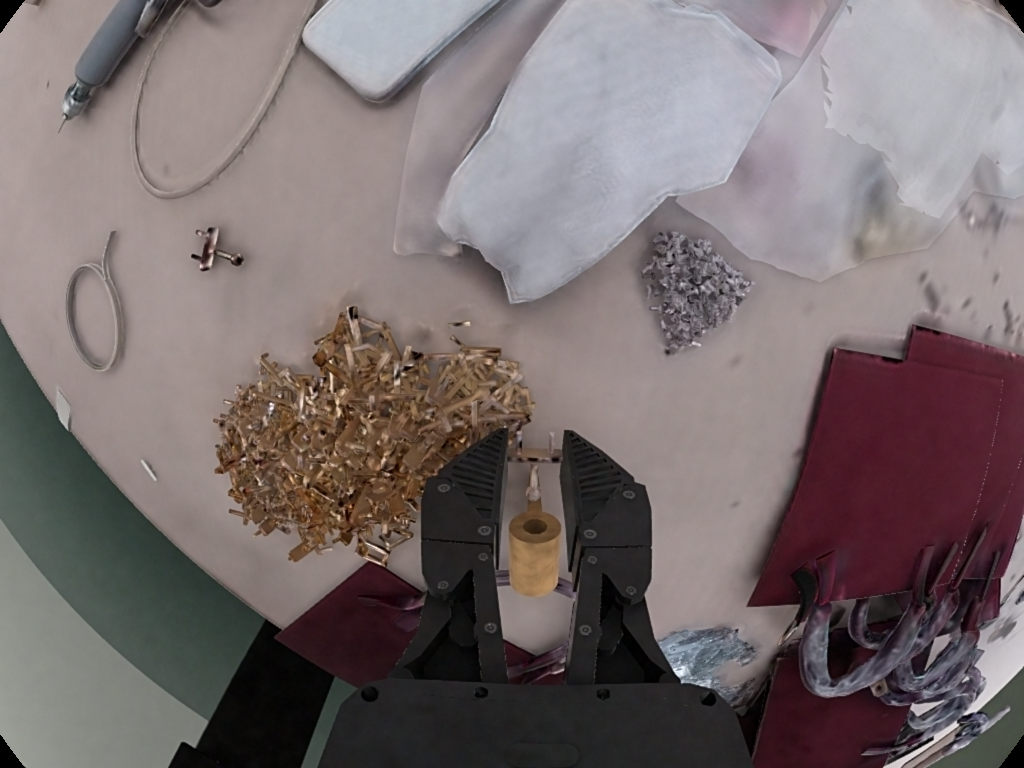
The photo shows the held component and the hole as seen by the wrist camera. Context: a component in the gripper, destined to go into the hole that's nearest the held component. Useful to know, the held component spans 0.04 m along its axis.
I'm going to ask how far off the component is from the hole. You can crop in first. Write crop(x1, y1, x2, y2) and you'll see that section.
crop(470, 440, 600, 570)
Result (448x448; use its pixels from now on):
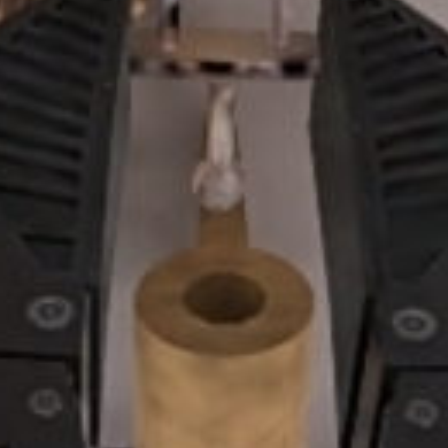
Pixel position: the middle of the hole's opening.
[224, 298]
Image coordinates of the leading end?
[218, 202]
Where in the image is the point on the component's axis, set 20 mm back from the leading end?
[222, 95]
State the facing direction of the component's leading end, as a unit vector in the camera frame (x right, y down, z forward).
[0.00, 0.90, 0.43]
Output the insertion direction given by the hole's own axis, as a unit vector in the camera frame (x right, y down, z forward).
[0.01, 0.94, 0.35]
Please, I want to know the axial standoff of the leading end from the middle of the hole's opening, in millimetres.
3.5
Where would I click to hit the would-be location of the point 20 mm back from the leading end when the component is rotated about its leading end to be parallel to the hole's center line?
[220, 87]
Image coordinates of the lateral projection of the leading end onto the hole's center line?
[224, 278]
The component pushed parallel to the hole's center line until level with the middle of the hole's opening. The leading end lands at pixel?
[218, 221]
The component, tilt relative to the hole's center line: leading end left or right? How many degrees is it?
0.8° left
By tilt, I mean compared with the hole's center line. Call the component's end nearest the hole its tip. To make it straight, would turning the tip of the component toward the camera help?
Yes
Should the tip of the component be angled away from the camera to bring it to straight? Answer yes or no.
no
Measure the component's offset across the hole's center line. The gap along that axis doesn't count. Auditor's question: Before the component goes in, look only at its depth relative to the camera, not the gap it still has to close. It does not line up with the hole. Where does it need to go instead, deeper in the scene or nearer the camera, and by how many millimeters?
Nearer the camera, 18.1 mm
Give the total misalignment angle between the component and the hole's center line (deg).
5.4
